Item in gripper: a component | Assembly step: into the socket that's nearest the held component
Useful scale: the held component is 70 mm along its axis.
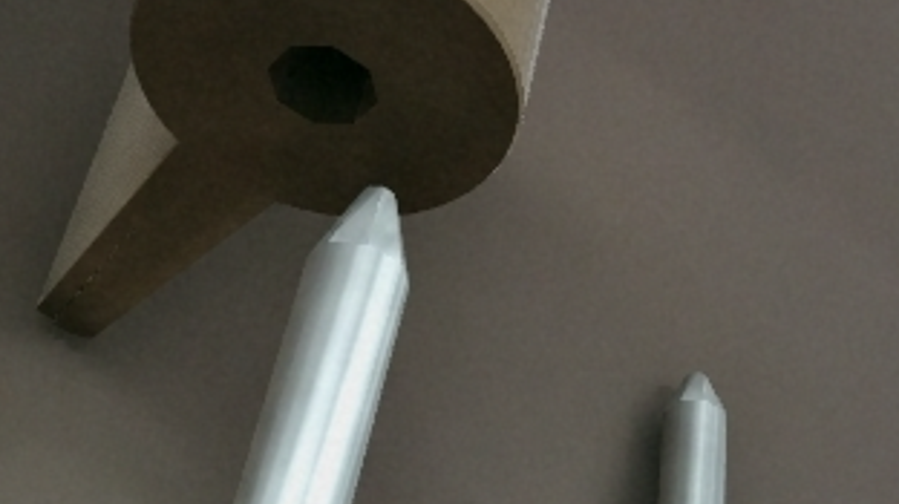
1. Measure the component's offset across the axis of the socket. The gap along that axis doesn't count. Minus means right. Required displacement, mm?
6 mm
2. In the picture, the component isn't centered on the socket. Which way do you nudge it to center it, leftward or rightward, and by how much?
Leftward, 6 mm
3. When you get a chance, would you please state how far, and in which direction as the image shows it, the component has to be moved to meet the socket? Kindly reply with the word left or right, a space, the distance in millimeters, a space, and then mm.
left 6 mm
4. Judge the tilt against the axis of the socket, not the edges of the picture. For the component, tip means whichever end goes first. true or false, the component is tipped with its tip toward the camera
true
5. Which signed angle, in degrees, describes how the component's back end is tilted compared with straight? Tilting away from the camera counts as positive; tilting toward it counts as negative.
+6°
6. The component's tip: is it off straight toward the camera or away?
Toward, by 6°.
